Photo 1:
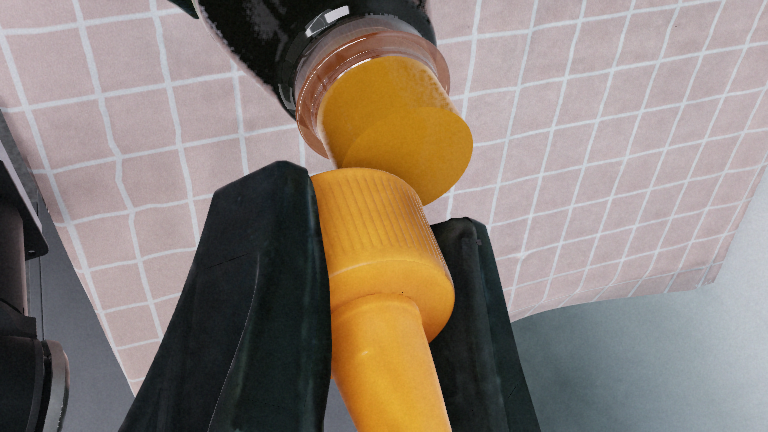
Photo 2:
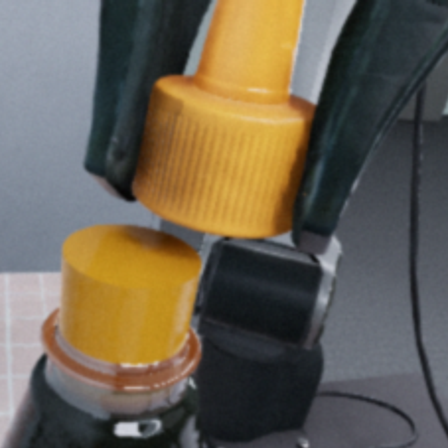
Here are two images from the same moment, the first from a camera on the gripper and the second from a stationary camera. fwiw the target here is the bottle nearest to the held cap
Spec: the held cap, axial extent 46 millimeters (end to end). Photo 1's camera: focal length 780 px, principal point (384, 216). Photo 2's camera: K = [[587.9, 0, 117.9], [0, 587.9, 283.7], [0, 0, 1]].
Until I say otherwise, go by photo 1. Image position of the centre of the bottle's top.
(408, 164)

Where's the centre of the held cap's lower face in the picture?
(335, 235)

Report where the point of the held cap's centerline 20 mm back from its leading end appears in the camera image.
(367, 326)

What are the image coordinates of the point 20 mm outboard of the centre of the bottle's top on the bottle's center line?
(449, 243)

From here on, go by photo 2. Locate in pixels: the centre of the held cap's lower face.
(214, 201)

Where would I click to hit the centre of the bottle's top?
(132, 252)

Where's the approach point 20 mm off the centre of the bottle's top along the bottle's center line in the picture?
(146, 145)

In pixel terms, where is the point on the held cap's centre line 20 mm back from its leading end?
(240, 93)

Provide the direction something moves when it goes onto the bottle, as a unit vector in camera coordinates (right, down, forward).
[-0.11, 0.86, 0.50]

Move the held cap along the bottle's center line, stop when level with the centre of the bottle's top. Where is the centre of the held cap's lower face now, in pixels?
(206, 241)

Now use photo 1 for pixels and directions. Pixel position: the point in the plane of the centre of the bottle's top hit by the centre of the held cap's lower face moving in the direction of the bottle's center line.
(322, 203)

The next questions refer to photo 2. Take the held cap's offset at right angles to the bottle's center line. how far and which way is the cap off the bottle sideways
13.3 mm right

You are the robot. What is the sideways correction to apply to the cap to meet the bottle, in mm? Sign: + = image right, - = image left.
-13.3 mm

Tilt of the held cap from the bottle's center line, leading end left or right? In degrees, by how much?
1.8° left

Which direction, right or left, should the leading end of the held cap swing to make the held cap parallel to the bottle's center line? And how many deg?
1.8° right

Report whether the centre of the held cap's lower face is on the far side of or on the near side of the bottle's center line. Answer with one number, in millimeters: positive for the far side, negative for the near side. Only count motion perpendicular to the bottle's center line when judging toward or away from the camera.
10.4

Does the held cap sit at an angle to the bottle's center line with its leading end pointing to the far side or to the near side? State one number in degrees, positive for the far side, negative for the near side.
-0.4

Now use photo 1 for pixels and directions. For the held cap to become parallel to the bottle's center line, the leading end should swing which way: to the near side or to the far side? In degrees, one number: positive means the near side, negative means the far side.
0.8
